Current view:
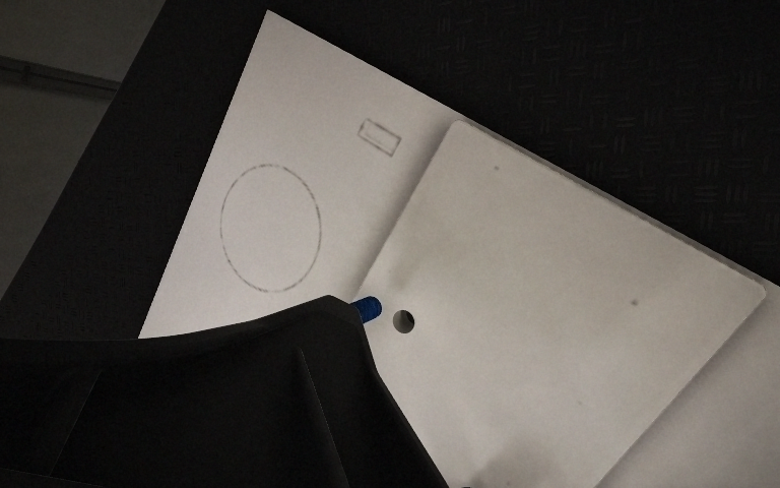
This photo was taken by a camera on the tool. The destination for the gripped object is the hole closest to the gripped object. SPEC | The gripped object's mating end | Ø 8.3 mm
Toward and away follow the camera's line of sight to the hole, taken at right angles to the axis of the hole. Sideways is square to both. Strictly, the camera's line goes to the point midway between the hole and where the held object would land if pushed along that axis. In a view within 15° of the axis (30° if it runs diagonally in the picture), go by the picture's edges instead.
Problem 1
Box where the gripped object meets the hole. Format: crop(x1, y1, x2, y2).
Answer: crop(330, 250, 440, 360)
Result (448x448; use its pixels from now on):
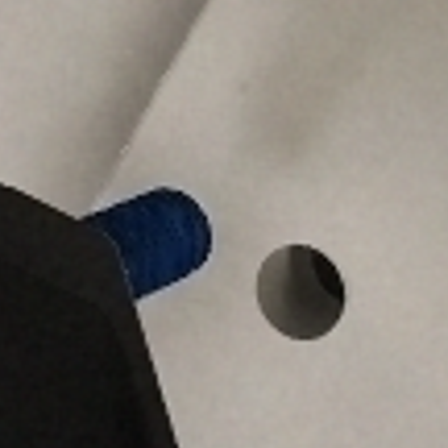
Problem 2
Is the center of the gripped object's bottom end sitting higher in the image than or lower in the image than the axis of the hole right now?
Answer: higher
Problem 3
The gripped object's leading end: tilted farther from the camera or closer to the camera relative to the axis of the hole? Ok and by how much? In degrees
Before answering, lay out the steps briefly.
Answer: Leading end at [172, 232]
10 mm back along its center line: [111, 259]
If it were straight, that would be at [117, 256]
The difference has a component of 7.4 px farther from the camera
At about 10.16 px/mm, that's 7.4 / 10.16 = 0.7 mm
Its back end leans asin(0.7 / 10) = 4° that way, so its leading end points closer to the camera
Final answer: closer, 4°
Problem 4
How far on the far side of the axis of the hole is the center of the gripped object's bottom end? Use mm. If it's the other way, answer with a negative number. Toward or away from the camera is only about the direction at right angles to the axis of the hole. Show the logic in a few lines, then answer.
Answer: Leading end at [172, 232], hole at [299, 292]
Gap along the axis ≈ 12.2 mm
Pushed straight in, it lands at [230, 206]
Its miss has a component of 22.5 px farther from the camera
Scale that way ≈ 9.34 px/mm
Offset = 22.5 / 9.34 = 2.4 mm
Final answer: 2.4
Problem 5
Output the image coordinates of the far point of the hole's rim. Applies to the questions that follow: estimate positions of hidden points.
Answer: [261, 311]
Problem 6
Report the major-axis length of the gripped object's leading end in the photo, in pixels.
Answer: 93 px
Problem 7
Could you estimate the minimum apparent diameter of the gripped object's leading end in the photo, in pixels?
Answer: 76 px
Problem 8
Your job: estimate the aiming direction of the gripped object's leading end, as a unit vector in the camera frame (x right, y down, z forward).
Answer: [0.48, -0.10, 0.87]
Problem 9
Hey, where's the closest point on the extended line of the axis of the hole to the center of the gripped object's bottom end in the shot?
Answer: [244, 324]
